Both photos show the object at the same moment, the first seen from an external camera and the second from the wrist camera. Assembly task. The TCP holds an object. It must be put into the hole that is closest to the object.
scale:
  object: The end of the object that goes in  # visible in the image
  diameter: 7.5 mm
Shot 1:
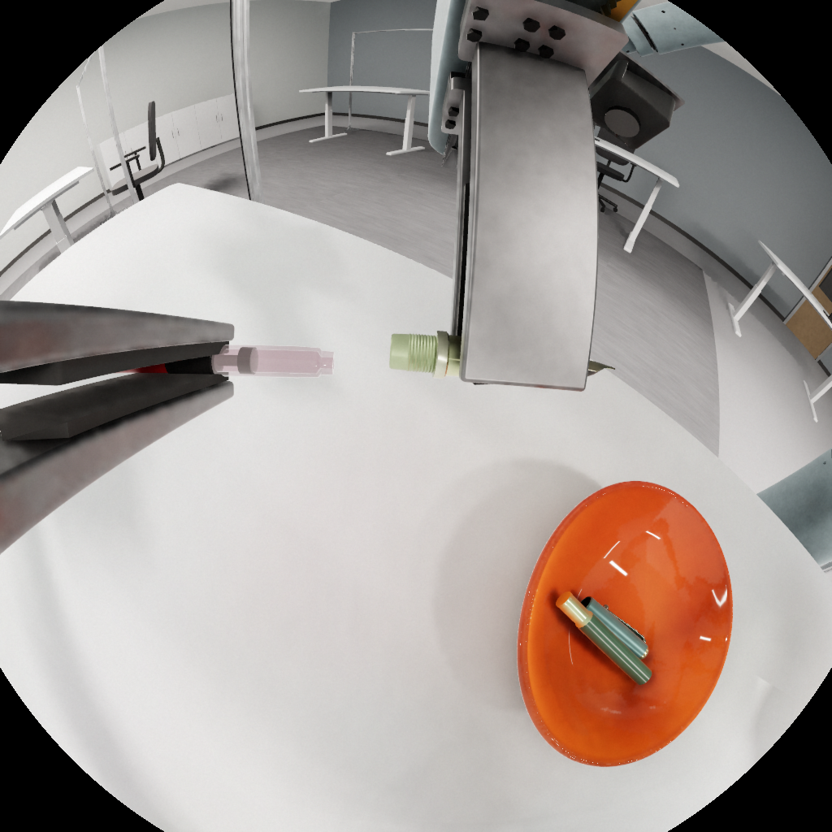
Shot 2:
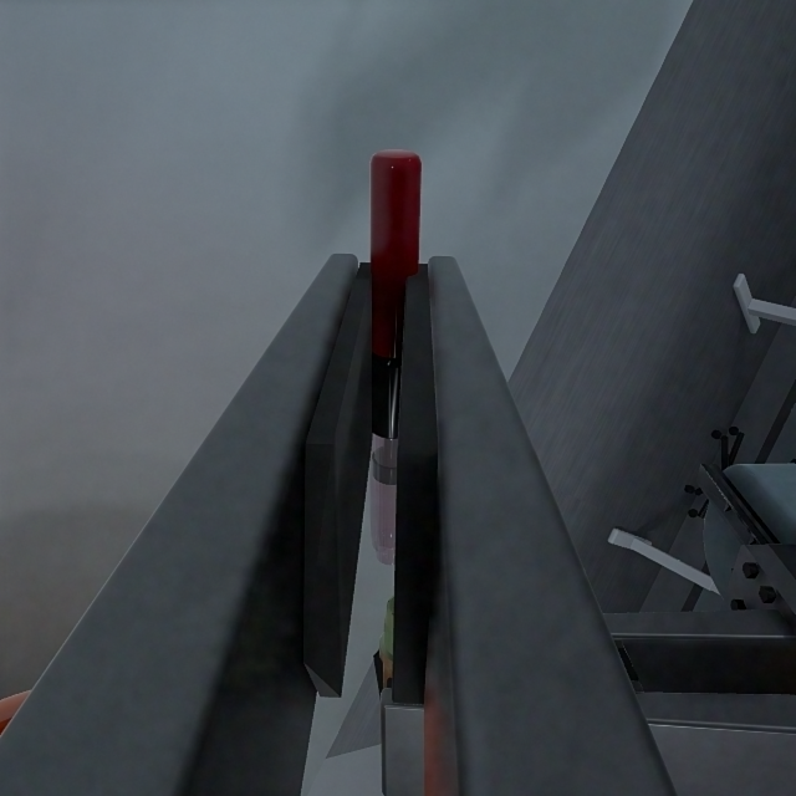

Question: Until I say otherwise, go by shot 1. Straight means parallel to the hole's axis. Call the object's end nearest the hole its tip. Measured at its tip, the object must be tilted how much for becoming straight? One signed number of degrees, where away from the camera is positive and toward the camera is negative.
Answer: -6°
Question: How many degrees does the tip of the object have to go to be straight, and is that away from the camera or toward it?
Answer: 6°, toward the camera
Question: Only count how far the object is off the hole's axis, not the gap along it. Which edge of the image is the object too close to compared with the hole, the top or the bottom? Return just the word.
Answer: bottom
